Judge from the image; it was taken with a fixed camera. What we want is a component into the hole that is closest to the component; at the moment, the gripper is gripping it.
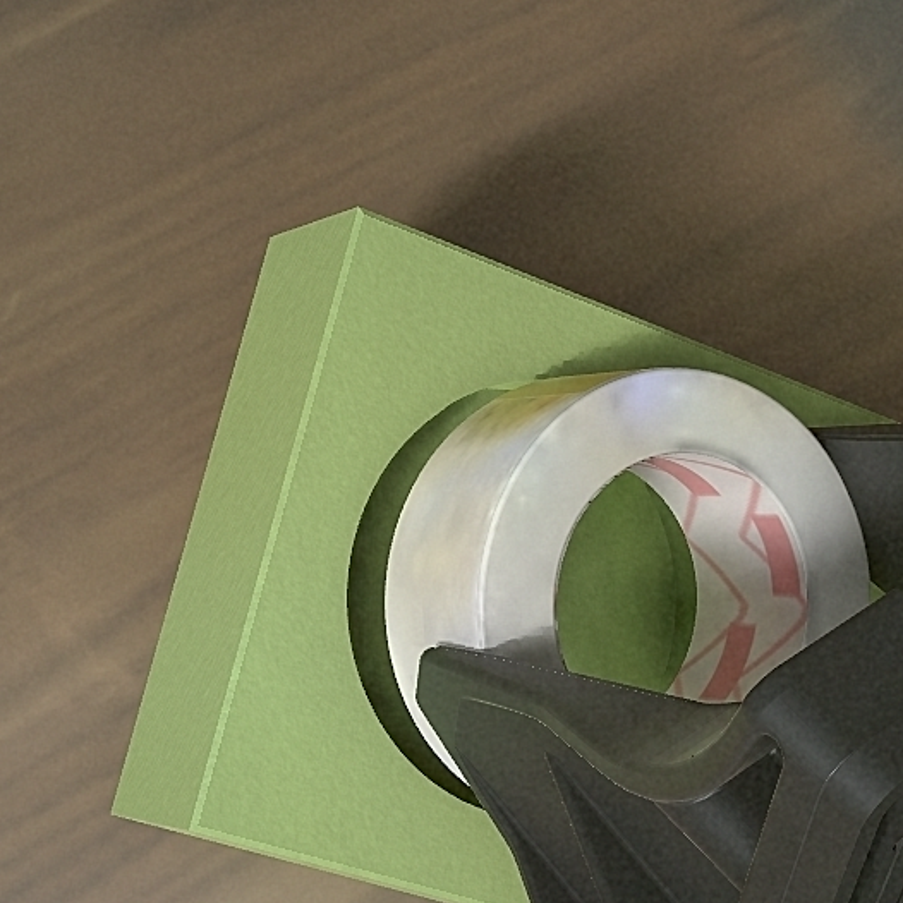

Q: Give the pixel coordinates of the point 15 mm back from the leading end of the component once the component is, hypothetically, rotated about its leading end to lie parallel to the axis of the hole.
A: (631, 597)

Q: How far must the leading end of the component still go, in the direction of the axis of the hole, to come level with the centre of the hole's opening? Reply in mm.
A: 10 mm

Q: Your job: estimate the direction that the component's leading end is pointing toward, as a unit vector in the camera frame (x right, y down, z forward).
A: [-0.51, -0.01, 0.86]

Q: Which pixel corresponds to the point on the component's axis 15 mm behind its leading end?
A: (634, 601)

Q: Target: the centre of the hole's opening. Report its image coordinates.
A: (546, 599)

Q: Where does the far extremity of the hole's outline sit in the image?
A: (731, 596)

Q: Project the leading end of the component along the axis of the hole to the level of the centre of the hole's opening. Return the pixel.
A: (547, 599)

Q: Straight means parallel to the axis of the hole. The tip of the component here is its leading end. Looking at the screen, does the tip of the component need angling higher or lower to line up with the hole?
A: Lower

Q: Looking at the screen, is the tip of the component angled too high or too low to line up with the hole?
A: Too high

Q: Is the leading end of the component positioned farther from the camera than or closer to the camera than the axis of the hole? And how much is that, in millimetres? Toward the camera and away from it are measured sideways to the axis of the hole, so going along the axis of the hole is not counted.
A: 0 mm

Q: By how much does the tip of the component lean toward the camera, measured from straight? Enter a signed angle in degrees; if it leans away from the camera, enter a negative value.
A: 2°

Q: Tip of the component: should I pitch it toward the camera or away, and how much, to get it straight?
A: Away, 2°

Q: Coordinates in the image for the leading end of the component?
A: (580, 598)
